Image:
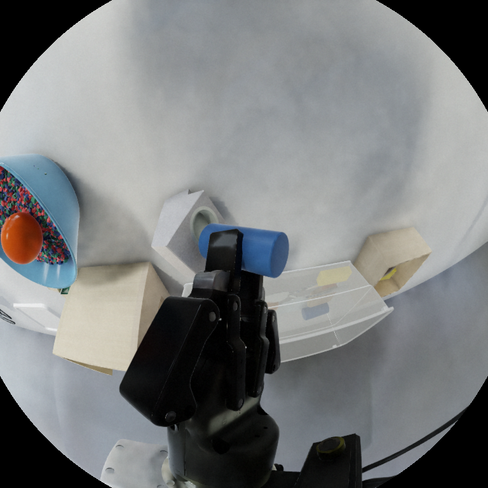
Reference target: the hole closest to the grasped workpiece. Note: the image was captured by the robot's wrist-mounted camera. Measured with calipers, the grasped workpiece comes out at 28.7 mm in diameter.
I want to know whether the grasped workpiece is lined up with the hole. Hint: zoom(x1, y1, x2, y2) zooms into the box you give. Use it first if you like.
zoom(180, 180, 320, 320)
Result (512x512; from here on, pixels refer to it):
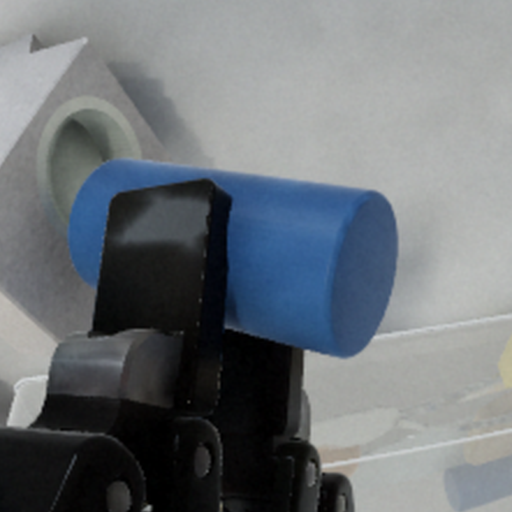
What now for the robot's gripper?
Swing the grasped workpiece's tail end 9.7° up in the image and 2.2° away from the camera, pivoting on its leading end. Shift the grasped workpiece 12 mm up in the image and 4 mm away from the camera. Then push it straight in.
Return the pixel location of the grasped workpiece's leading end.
(115, 225)
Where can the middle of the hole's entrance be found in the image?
(94, 173)
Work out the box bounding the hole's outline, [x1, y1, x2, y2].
[46, 108, 136, 238]
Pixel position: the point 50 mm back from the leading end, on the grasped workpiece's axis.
(327, 268)
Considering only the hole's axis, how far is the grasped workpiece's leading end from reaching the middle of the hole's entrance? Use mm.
9 mm
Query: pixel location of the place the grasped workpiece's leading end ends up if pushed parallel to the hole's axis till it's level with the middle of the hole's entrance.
(84, 226)
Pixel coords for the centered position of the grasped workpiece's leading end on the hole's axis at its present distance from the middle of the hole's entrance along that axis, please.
(125, 170)
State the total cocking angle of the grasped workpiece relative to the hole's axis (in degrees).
9.9°
